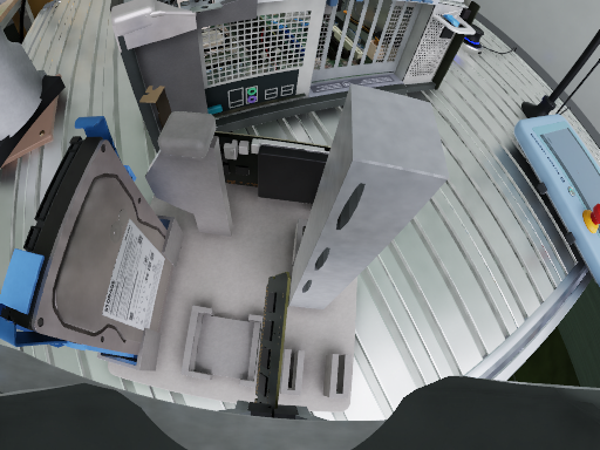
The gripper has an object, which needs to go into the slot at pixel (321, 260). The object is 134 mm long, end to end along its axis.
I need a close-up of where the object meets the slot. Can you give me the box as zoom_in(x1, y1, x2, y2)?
zoom_in(120, 150, 420, 450)
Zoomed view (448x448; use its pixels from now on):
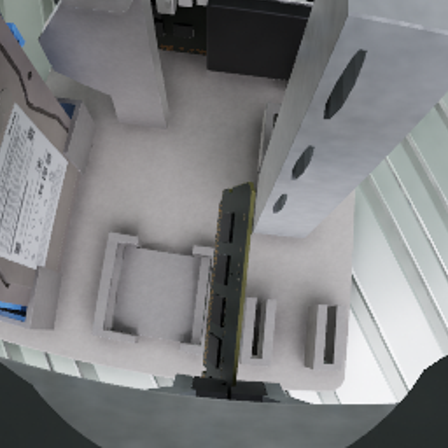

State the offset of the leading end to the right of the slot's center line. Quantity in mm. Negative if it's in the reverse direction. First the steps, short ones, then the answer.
Leading end at [237, 186], slot at [301, 164]
Gap along the axis ≈ 11.3 mm
Pushed straight in, it lands at [241, 152]
Its miss has a component of 61.2 px to the left
Scale that way ≈ 3.09 px/mm
Offset = 61.2 / 3.09 = 19.8 mm
Answer: -19.8

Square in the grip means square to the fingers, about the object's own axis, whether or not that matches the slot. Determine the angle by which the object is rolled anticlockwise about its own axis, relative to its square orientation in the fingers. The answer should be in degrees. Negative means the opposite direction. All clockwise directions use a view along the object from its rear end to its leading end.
-16

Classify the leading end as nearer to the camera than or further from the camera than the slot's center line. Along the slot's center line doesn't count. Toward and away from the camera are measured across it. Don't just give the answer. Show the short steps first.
Leading end at [237, 186], slot at [301, 164]
Gap along the axis ≈ 11.3 mm
Pushed straight in, it lands at [241, 152]
Its miss has a component of 6.4 px nearer to the camera
Scale that way ≈ 1.11 px/mm
Offset = 6.4 / 1.11 = 5.8 mm
Answer: Nearer

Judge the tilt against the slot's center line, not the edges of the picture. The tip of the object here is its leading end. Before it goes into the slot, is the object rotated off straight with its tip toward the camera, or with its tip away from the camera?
It's rotated with its tip toward the camera.

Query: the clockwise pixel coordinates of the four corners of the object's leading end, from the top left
[222, 189], [250, 181], [254, 181], [226, 190]

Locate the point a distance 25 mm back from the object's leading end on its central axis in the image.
[228, 266]

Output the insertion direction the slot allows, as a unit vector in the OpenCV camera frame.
[0.09, -0.89, 0.45]

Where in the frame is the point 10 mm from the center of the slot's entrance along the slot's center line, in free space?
[299, 193]

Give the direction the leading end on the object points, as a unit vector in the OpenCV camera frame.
[0.10, -0.95, 0.30]
